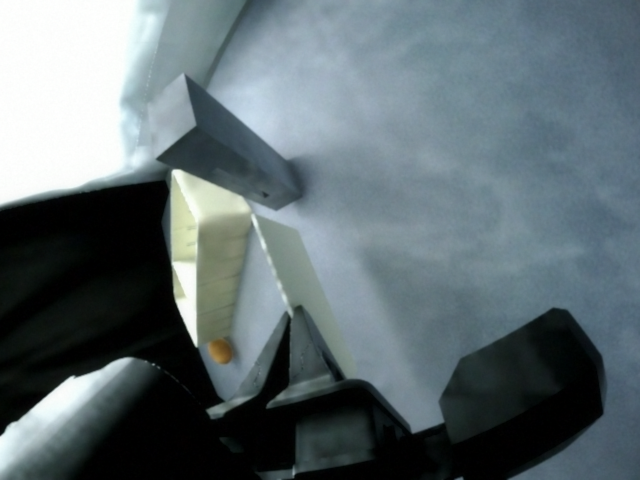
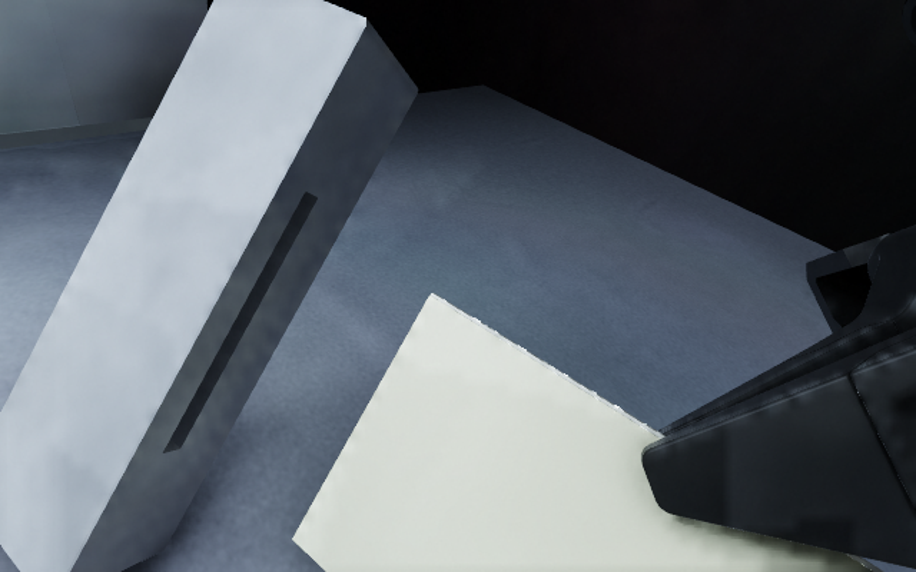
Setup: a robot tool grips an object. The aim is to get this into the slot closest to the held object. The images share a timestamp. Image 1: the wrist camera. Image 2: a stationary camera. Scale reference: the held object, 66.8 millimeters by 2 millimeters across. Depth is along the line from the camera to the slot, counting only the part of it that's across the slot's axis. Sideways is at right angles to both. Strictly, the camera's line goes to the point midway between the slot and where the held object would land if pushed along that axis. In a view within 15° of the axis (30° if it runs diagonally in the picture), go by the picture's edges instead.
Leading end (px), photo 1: [277, 223]
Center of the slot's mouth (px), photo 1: [244, 185]
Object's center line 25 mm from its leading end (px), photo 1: [292, 259]
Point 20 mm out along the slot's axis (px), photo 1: [254, 210]
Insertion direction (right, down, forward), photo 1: [-0.40, -0.89, 0.20]
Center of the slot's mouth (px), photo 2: [240, 325]
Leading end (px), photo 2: [362, 416]
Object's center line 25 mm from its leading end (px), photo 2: [448, 483]
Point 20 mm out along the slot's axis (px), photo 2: [301, 372]
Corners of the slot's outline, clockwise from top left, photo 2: [305, 191], [318, 197], [180, 448], [162, 453]
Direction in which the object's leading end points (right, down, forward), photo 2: [-0.81, -0.49, 0.32]
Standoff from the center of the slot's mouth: 34 mm
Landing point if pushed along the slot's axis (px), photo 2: [263, 340]
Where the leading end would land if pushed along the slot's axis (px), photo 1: [260, 179]
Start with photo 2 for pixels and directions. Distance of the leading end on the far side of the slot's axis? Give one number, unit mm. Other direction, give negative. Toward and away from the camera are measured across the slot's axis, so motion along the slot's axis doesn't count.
11
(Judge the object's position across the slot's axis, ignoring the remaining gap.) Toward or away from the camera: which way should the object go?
Toward the camera
